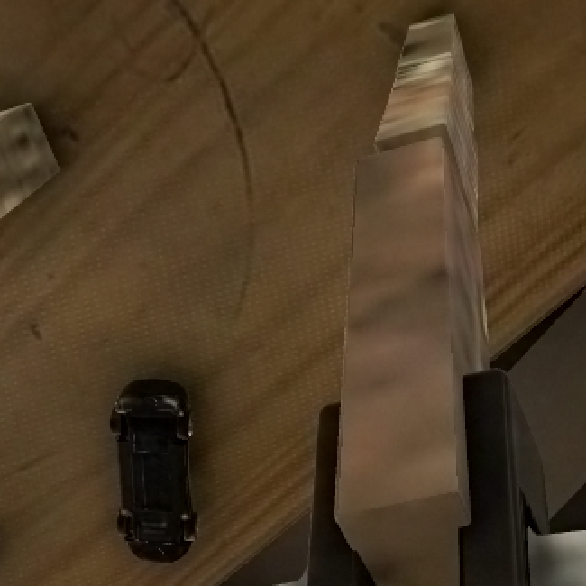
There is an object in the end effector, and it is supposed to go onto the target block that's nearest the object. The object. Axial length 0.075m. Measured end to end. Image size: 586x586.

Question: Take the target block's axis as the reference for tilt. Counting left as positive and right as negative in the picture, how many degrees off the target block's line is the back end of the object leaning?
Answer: -6°
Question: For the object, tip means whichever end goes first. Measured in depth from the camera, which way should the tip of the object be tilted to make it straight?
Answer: Away from the camera
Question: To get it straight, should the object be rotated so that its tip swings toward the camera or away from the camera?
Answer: Away from the camera
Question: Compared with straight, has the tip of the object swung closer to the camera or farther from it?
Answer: closer
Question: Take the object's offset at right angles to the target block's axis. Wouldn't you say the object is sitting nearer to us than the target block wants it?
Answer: Yes
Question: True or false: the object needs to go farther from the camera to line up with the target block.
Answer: True
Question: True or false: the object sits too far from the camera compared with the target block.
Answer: False
